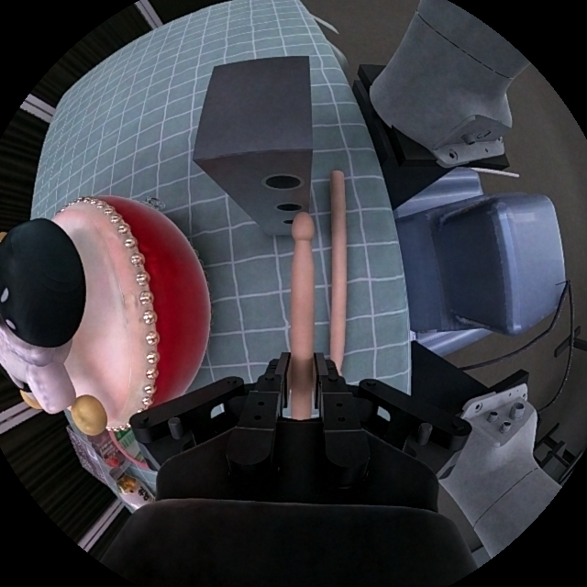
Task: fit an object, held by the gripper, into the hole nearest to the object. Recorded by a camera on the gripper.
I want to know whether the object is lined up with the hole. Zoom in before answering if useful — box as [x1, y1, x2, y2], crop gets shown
[240, 160, 360, 280]
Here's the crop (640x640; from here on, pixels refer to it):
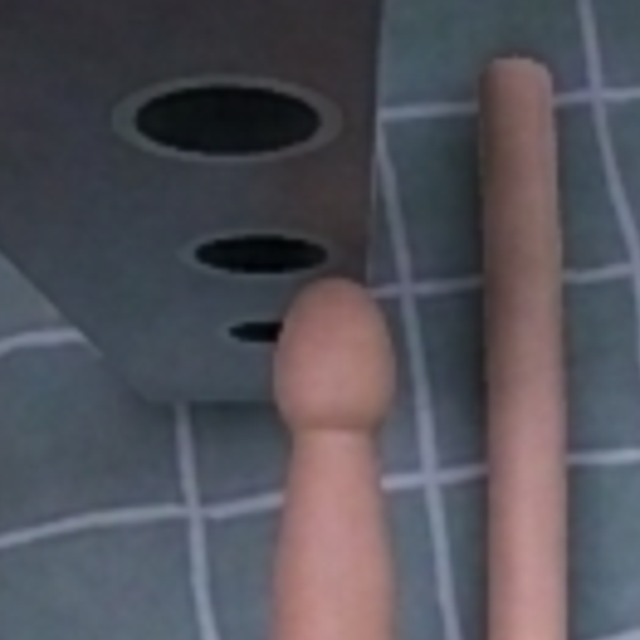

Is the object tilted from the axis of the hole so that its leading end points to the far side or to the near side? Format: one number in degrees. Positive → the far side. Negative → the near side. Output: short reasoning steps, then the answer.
If it were straight, the object would be seen about 74° from end-on
It's seen about 77° from end-on
Its back end leans 77 - 74 = 3° to the far side, so its leading end points to the near side
Final answer: -3

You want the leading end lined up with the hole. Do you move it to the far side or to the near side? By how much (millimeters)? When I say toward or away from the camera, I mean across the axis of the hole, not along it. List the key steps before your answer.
Leading end at [334, 279], hole at [261, 255]
Gap along the axis ≈ 2.4 mm
Pushed straight in, it lands at [334, 260]
Its miss has a component of 4.2 px to the far side
Scale that way ≈ 2.39 px/mm
Offset = 4.2 / 2.39 = 1.8 mm
Final answer: 1.8 mm to the near side

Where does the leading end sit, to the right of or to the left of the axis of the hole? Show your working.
Leading end at [334, 279], hole at [261, 255]
Gap along the axis ≈ 2.4 mm
Pushed straight in, it lands at [334, 260]
Its miss has a component of 73.1 px right
Scale that way ≈ 8.59 px/mm
Offset = 73.1 / 8.59 = 8.5 mm
Final answer: Right
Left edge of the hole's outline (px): [193, 256]
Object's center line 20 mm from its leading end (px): [334, 447]
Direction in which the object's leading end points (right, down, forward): [0.00, -0.99, -0.12]
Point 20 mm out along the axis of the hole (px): [259, 422]
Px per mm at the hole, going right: 8.6
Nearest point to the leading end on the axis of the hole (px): [261, 275]
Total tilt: 2 deg
